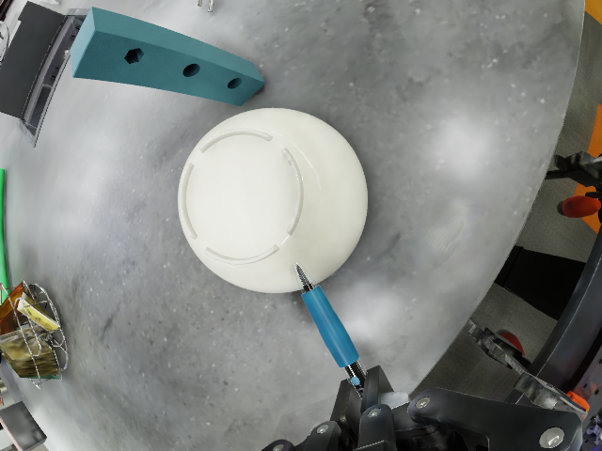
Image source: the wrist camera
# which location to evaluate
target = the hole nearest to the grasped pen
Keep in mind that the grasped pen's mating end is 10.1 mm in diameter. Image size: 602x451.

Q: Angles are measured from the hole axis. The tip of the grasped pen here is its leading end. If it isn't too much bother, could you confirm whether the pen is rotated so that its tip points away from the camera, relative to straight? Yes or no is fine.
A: Yes
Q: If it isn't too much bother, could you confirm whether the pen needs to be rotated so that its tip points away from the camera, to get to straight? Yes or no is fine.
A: No
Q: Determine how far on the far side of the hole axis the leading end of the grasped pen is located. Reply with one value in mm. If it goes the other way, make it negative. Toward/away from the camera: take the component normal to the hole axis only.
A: 2
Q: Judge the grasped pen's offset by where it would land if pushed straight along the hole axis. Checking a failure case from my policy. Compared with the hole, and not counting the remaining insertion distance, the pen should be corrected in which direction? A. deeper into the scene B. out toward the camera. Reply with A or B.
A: B
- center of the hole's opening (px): [191, 70]
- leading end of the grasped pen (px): [295, 262]
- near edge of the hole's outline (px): [188, 65]
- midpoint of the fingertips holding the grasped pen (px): [369, 387]
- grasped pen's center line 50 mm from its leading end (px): [345, 354]
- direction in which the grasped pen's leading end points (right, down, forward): [-0.47, -0.87, 0.16]
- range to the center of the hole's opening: 18.1 cm
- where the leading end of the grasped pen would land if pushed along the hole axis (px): [195, 70]
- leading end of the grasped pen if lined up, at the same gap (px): [291, 264]
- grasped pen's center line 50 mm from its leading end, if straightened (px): [345, 351]
